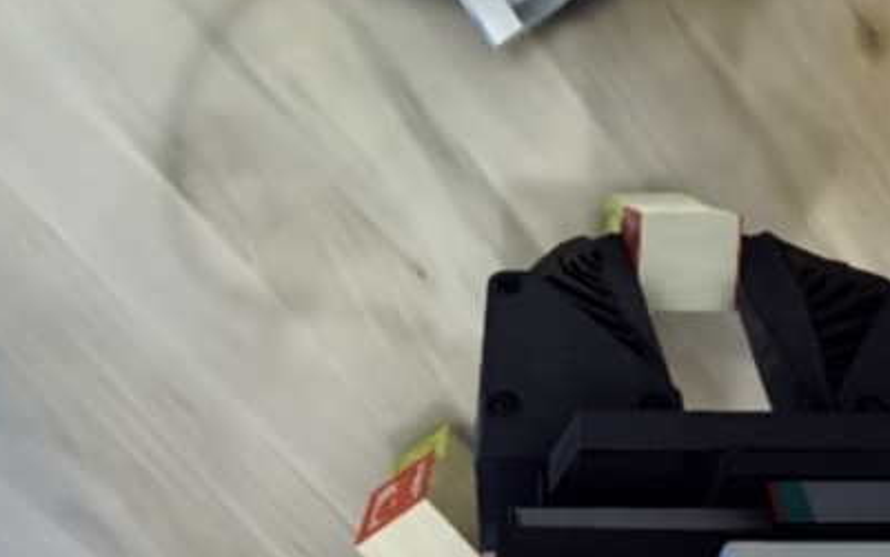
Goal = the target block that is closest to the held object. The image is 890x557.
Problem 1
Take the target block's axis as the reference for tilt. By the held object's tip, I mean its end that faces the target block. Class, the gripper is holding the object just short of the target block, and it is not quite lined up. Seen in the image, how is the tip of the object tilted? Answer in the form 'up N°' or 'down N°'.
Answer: down 6.2°

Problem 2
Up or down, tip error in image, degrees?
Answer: Down 6.2°
